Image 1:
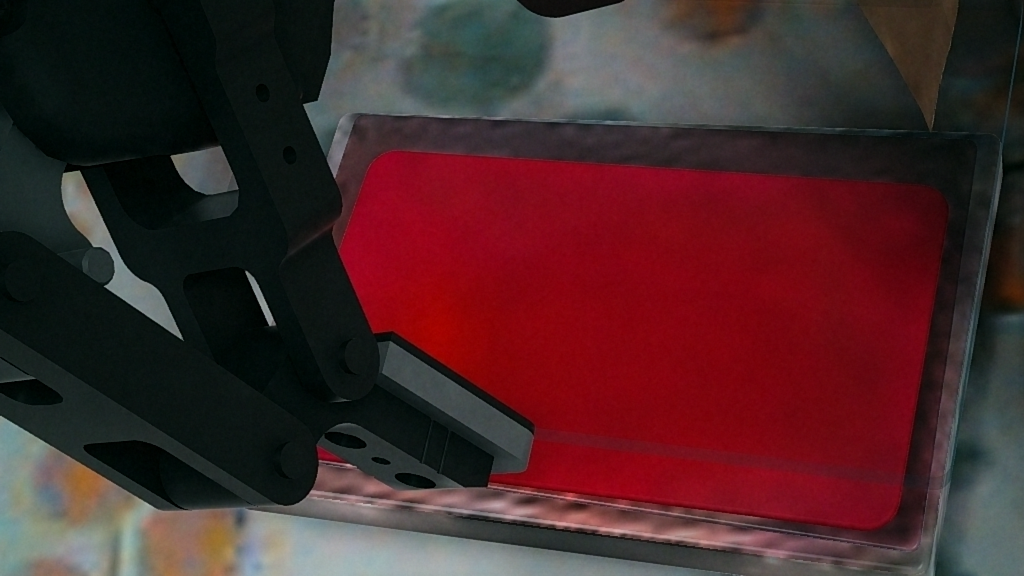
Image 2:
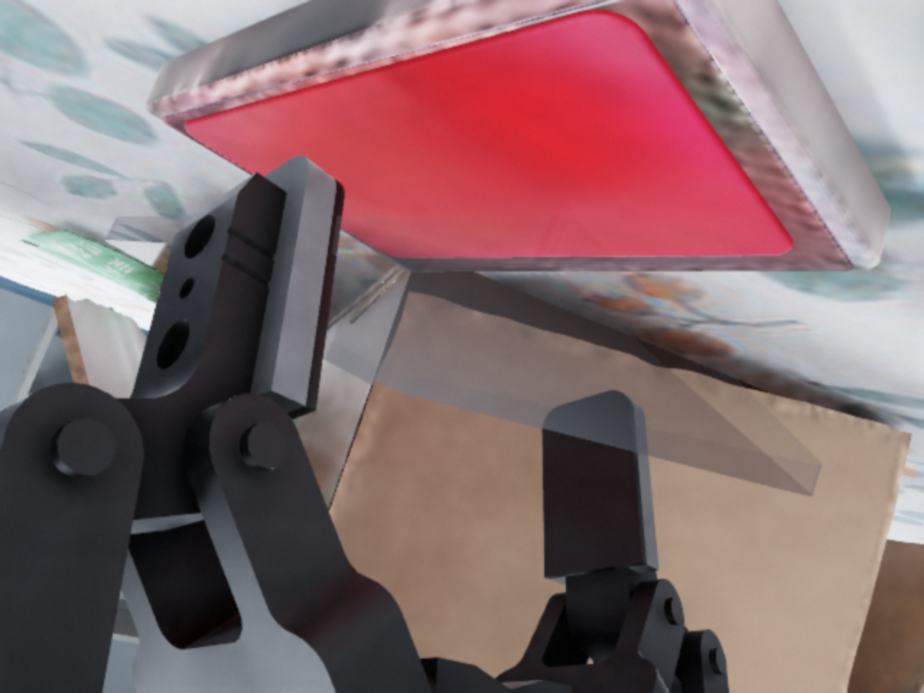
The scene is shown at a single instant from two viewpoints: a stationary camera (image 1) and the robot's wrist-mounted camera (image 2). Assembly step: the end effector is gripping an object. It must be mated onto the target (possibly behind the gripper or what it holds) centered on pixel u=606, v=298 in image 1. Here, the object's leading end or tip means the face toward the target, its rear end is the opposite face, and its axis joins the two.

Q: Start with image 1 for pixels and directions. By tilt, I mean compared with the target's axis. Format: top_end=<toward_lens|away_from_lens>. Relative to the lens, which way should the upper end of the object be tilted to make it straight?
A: top_end=away_from_lens
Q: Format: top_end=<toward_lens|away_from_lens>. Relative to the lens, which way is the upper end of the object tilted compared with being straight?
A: top_end=toward_lens
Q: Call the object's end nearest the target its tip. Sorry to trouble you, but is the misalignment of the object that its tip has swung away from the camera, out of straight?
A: Yes
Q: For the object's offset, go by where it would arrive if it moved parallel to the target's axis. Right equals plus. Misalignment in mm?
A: 5 mm
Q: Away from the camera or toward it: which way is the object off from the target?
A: away
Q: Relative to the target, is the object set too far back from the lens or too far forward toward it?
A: Too far back from the lens, 1 mm.
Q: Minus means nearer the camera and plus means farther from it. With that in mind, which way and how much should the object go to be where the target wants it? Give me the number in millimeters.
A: -1 mm
